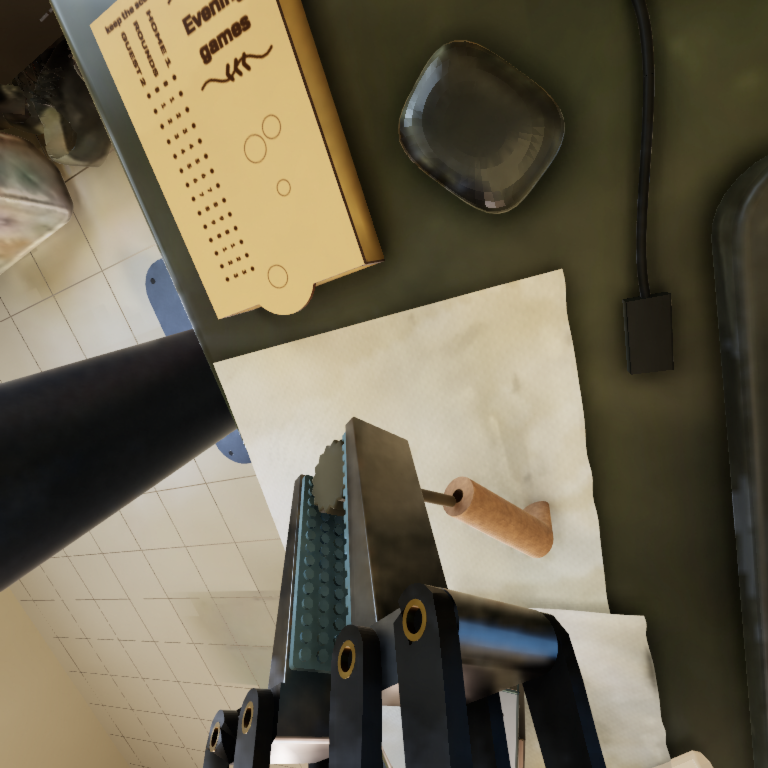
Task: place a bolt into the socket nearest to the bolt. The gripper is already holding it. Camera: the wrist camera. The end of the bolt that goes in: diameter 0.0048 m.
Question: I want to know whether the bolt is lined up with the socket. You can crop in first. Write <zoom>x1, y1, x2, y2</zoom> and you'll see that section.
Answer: <zoom>390, 450, 490, 550</zoom>
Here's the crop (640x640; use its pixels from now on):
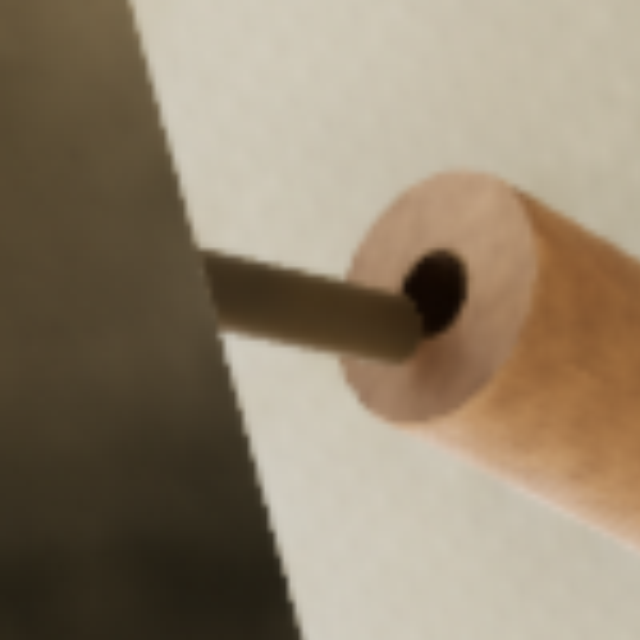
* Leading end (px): [398, 330]
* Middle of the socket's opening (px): [432, 293]
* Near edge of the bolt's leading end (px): [423, 344]
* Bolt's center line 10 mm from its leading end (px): [288, 307]
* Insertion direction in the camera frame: [0.76, 0.49, 0.43]
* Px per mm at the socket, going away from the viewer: 10.6
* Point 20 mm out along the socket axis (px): [217, 176]
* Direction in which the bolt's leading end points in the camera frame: [0.78, 0.31, 0.54]
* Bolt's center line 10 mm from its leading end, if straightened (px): [290, 273]
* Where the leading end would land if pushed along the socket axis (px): [420, 343]
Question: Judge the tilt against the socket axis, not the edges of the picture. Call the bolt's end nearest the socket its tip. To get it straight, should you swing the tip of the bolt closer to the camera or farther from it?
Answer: closer
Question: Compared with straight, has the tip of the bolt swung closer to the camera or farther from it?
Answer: farther
